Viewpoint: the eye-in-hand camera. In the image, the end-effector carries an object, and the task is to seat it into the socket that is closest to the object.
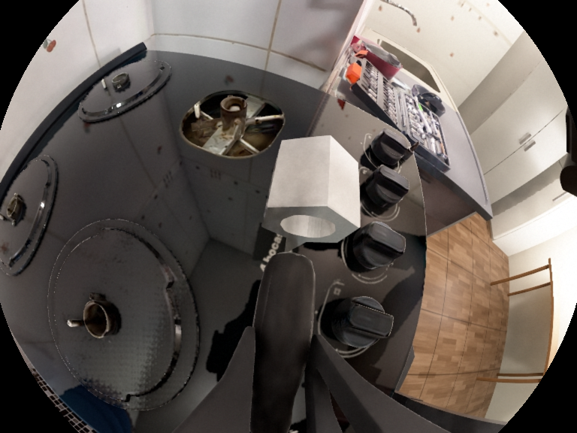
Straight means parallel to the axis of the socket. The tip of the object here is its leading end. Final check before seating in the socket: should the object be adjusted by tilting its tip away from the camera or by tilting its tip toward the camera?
It should be adjusted by tilting its tip 5.7° toward the camera.
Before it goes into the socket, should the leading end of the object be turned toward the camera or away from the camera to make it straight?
toward
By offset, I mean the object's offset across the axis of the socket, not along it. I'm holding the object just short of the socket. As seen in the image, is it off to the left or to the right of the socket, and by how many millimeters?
To the left, 6.3 mm
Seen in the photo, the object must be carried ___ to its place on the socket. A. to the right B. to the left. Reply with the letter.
A
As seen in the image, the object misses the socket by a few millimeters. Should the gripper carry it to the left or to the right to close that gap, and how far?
To the right, 6.3 mm
